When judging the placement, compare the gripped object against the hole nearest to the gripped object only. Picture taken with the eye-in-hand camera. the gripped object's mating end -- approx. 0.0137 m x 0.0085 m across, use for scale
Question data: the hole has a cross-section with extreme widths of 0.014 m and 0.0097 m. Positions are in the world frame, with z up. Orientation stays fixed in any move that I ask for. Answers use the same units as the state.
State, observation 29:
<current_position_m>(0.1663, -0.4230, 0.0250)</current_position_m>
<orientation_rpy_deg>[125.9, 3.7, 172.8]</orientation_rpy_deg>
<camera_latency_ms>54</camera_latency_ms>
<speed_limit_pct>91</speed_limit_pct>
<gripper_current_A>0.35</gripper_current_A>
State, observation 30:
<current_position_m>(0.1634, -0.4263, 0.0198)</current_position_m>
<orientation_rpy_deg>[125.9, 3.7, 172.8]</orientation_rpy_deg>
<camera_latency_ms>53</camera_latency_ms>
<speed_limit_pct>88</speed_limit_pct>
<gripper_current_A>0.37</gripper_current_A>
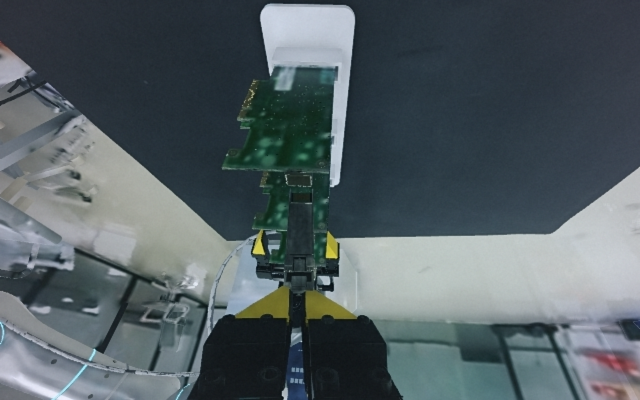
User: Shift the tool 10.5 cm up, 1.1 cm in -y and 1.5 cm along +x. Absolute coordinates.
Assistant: (0.1784, -0.4373, 0.1248)
